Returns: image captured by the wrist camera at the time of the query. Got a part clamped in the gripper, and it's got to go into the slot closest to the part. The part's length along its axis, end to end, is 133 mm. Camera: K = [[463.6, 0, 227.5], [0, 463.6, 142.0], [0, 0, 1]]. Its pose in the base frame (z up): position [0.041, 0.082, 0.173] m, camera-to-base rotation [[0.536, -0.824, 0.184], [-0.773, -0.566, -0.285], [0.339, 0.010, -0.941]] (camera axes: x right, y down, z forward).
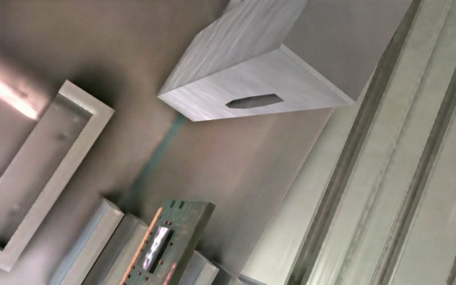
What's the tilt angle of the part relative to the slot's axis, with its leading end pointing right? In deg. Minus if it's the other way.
-4.4
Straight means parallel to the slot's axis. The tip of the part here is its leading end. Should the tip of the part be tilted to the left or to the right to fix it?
The tip should be tilted to the right.
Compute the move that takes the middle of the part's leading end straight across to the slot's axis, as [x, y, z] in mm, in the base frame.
[0.1, -1.8, -3.8]
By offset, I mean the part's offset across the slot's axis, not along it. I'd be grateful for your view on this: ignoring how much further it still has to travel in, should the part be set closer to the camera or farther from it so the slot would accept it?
farther
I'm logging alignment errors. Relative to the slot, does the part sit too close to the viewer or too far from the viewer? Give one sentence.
It sits too close to the viewer.
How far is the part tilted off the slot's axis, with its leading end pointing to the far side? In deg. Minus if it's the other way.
+6.3
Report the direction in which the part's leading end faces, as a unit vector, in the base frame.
[0.99, 0.07, -0.13]
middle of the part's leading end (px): (186, 201)
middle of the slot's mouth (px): (249, 102)
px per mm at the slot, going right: 4.2
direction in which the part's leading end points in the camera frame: [0.43, -0.86, 0.28]
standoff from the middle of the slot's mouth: 28 mm
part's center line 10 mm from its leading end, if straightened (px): (161, 242)
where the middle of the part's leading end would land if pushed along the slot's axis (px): (250, 96)
